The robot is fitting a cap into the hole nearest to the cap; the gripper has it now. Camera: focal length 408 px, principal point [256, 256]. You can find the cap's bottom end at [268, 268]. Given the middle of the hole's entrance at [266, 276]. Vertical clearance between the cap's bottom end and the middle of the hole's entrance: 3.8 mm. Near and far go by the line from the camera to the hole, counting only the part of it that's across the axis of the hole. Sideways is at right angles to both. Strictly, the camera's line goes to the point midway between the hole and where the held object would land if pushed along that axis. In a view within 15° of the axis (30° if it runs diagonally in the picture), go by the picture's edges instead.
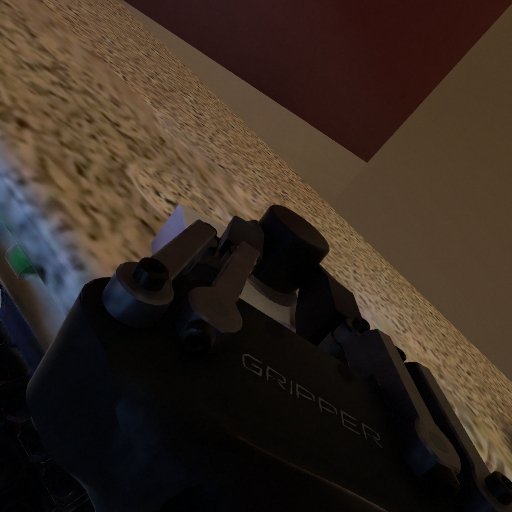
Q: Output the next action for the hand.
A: Swing the cap's rear end 4 degrees right, pivoting on its lower end. Move the cap 1.9 mm to the far side. Then guide it straight in.
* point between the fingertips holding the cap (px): [282, 241]
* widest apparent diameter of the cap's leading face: 71 px
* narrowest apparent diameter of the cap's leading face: 26 px
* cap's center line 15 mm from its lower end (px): [288, 242]
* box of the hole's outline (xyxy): [234, 247, 297, 306]
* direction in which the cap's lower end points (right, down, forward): [-0.56, 0.74, 0.37]
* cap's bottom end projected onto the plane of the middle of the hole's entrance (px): [262, 274]
